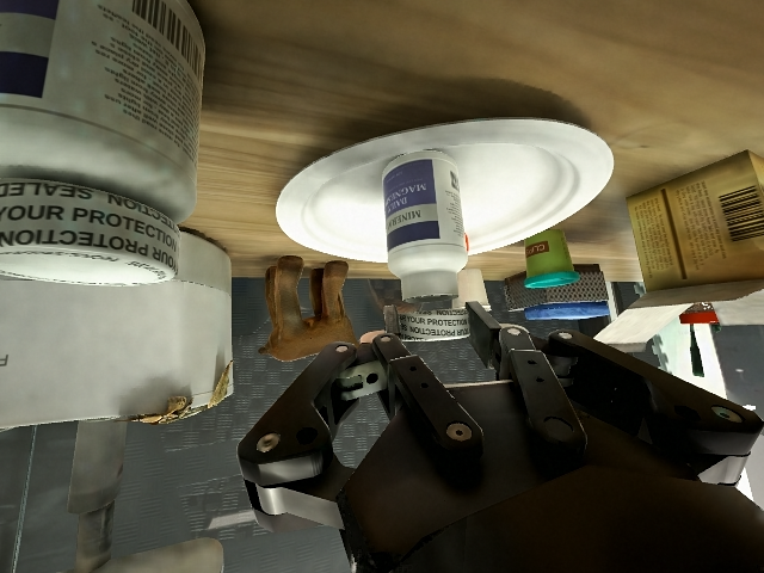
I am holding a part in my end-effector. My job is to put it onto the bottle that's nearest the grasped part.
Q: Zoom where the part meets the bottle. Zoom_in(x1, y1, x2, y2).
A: zoom_in(360, 240, 480, 360)
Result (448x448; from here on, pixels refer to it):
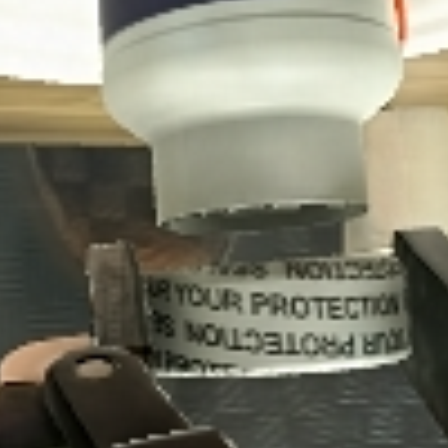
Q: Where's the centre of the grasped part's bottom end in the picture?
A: [266, 263]
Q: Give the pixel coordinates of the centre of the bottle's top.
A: [262, 220]
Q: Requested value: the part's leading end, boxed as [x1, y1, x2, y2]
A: [138, 252, 398, 273]
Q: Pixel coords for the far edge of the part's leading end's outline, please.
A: [266, 264]
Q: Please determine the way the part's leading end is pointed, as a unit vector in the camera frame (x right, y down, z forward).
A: [-0.08, -0.99, 0.11]
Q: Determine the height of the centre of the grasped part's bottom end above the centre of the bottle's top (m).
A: 0.0066
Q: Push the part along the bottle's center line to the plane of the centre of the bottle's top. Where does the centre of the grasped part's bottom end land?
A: [262, 220]
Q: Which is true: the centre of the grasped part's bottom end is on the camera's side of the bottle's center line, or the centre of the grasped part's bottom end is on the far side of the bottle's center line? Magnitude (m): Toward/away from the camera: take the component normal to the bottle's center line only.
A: Hard to tell from this view: somewhere between 0.0130 m to the camera's side and 0.0100 m to the far side. A closer look or another angle would help.
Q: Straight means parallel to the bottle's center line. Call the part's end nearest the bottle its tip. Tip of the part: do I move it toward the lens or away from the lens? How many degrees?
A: Away from the lens, 4°
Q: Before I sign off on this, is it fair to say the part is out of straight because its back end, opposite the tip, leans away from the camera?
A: Yes
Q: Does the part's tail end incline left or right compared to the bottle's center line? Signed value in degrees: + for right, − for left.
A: 0
